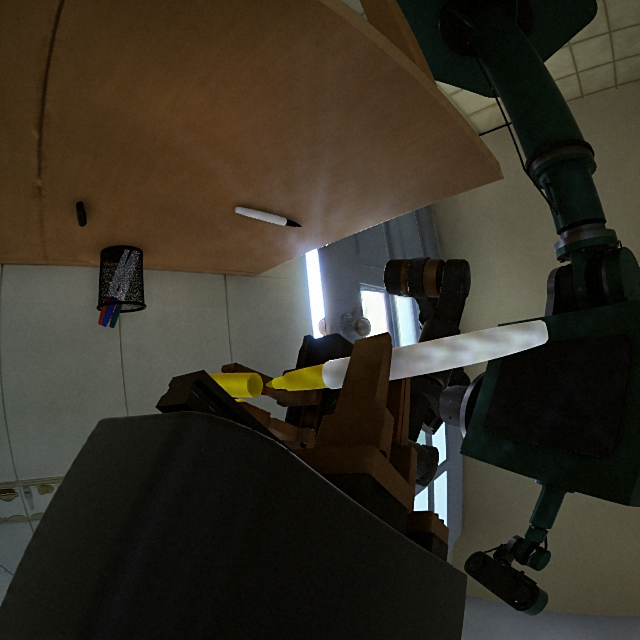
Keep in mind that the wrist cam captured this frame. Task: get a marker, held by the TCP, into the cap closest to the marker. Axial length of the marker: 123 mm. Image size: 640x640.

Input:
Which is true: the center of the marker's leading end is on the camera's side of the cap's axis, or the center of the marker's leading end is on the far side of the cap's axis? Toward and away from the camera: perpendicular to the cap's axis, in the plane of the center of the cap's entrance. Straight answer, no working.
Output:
camera's side
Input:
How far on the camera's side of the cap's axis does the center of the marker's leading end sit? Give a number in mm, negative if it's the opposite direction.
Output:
8.9
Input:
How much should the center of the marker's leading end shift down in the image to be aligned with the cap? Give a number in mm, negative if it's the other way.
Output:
0.0
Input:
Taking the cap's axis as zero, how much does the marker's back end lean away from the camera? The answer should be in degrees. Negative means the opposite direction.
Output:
-3.4
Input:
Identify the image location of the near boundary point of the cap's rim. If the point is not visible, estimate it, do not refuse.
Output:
[247, 384]
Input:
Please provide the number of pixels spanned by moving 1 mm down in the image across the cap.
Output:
1.9
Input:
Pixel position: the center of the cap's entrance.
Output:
[255, 384]
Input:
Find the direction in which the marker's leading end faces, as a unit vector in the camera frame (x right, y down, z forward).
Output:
[-0.83, 0.23, 0.52]
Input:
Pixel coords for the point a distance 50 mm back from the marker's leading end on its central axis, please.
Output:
[358, 370]
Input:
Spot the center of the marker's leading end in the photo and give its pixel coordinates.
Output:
[266, 384]
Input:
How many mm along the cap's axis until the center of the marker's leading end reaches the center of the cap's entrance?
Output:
15.3 mm
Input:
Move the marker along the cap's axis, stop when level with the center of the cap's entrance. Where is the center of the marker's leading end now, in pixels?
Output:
[243, 385]
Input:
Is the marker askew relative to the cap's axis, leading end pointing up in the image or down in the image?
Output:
down
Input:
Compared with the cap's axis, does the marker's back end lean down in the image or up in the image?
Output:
up
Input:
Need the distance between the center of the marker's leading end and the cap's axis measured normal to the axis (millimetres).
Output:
8.9 mm
